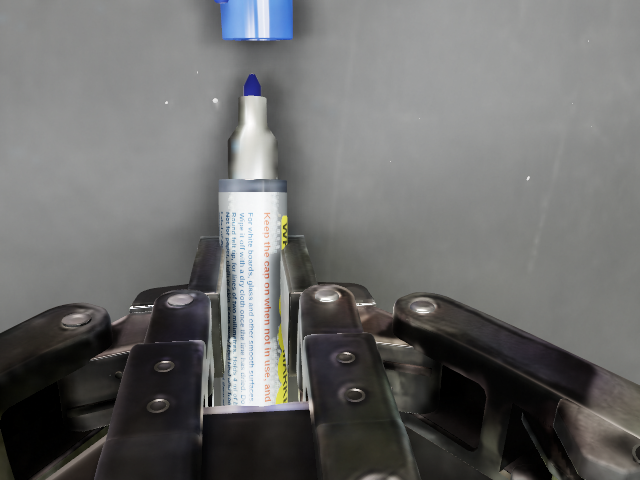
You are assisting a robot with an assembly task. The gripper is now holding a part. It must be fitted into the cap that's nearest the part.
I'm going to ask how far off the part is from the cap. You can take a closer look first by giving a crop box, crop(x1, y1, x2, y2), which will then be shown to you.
crop(170, 10, 330, 170)
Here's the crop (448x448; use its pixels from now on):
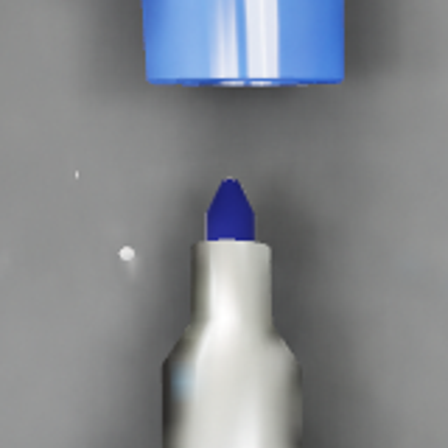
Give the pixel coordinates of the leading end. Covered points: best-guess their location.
(230,178)
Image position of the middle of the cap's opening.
(246,83)
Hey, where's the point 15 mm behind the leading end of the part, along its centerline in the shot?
(231,342)
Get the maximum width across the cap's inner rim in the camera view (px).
146
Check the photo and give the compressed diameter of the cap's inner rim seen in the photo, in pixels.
3
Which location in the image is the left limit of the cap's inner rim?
(171,83)
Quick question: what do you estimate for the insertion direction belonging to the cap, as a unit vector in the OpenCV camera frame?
[-0.01, -0.95, -0.31]
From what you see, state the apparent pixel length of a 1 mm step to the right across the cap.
11.2
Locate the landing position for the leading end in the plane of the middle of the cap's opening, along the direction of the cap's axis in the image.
(226,84)
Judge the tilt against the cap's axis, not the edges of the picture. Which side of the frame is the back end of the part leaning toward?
Left
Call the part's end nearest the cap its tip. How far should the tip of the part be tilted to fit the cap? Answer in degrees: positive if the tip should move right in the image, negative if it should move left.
-2°
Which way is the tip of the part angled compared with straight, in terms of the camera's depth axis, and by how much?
Away from the camera, 14°
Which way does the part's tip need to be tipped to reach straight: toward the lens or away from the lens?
Toward the lens, by 14°.
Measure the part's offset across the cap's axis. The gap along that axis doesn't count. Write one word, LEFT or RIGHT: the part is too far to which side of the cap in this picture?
LEFT
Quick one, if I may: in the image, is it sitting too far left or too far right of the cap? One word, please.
left
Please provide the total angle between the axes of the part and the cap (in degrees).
14
